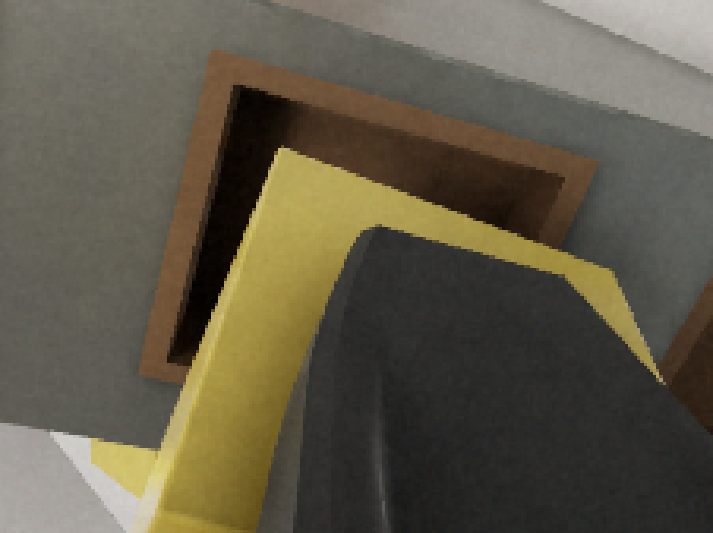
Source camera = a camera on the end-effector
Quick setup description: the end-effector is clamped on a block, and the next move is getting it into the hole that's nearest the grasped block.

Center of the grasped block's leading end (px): [383, 337]
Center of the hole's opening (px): [357, 273]
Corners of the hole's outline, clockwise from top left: [234, 83], [566, 177], [452, 421], [165, 362]
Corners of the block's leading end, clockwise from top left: [280, 144], [613, 270], [459, 478], [179, 396]
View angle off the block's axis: 44°
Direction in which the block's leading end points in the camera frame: [0.00, -0.46, 0.89]
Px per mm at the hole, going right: 7.2

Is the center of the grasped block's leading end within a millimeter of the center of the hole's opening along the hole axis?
No
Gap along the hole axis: 13.1 mm
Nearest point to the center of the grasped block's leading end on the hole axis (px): [357, 334]
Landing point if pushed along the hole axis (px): [379, 275]

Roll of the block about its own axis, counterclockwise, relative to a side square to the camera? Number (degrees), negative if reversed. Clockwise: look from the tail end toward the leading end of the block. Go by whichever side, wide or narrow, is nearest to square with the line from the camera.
-22

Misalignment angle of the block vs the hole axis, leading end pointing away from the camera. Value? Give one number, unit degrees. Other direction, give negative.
-4

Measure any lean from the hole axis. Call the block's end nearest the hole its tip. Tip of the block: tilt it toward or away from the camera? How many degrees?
Away, 4°

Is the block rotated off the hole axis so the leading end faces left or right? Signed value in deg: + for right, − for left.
3

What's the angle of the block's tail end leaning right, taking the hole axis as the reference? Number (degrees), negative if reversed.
-3

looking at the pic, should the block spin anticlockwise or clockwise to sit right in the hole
anticlockwise

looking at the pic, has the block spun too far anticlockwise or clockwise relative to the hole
clockwise
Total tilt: 6°
